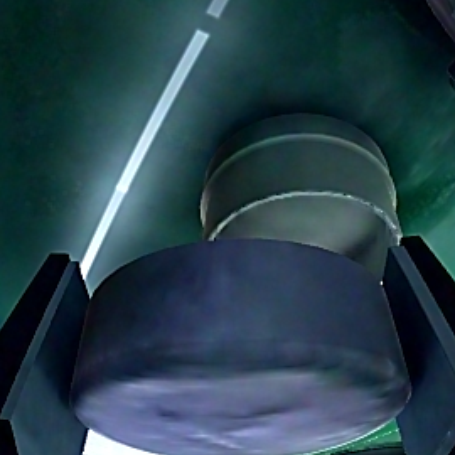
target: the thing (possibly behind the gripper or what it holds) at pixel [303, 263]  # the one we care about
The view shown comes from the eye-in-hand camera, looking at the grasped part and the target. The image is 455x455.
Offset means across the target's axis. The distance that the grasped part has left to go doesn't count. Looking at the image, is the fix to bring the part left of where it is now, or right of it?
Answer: The fix is to bring it right.
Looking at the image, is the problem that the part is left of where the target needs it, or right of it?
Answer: It's left of it.
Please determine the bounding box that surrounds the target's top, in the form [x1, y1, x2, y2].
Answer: [200, 187, 403, 315]
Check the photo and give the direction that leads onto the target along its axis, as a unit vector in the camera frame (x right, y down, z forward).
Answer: [0.05, -0.64, 0.77]
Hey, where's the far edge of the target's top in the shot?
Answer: [299, 315]
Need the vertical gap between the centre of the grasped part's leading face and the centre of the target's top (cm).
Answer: 3.3 cm
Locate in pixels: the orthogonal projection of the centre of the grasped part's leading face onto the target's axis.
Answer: [309, 369]
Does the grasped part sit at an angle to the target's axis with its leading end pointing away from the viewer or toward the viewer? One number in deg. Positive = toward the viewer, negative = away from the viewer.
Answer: -0.9
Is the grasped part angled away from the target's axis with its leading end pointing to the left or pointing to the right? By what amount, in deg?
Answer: Left, 4.3°
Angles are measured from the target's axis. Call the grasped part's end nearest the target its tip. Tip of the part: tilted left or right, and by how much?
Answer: Left by 4.3°
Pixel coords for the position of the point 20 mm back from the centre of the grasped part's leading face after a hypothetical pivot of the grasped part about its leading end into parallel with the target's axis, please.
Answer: [233, 430]
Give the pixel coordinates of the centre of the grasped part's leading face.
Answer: [238, 338]
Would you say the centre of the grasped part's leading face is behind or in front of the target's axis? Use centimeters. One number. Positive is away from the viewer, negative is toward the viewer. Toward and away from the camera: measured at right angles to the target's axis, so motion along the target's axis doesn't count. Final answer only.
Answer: -1.7
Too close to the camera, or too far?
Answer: Too close.
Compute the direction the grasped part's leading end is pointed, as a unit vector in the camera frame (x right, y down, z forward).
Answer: [-0.02, -0.62, 0.78]
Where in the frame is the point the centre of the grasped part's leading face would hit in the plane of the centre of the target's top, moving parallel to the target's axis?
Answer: [244, 223]
